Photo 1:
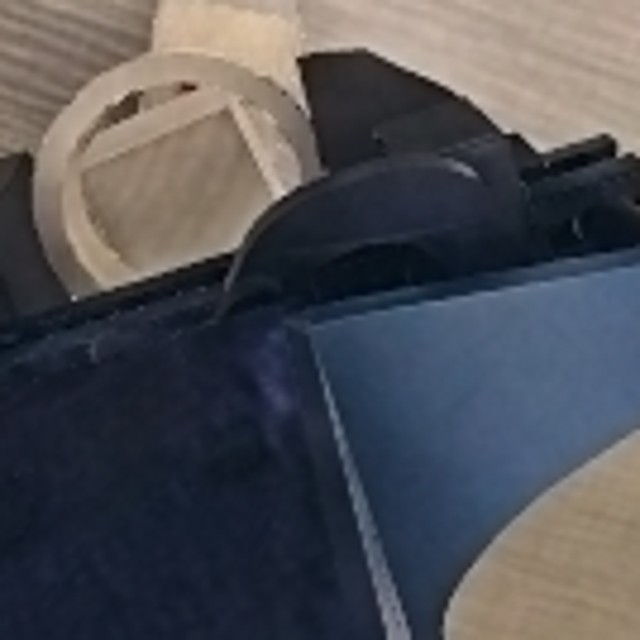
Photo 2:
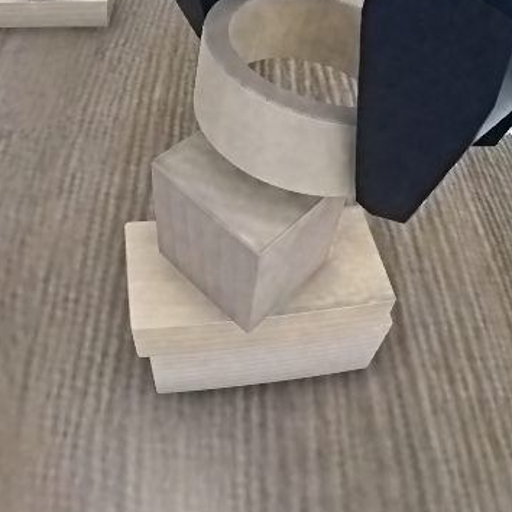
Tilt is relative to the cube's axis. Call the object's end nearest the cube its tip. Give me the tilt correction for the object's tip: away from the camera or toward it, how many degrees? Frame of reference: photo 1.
Toward the camera, 5°
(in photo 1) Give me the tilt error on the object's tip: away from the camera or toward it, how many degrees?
Away from the camera, 5°
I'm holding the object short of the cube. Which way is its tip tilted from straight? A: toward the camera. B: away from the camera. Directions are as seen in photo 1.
B
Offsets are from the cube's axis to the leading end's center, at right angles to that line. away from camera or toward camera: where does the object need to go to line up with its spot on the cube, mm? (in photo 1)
away from camera, 8.8 mm
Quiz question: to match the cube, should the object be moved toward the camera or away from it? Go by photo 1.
Away from it
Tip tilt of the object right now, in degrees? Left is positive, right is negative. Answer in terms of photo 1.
-2°
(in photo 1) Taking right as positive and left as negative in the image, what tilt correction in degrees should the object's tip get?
-2°
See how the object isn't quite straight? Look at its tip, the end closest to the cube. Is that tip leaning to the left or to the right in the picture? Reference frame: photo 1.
Right
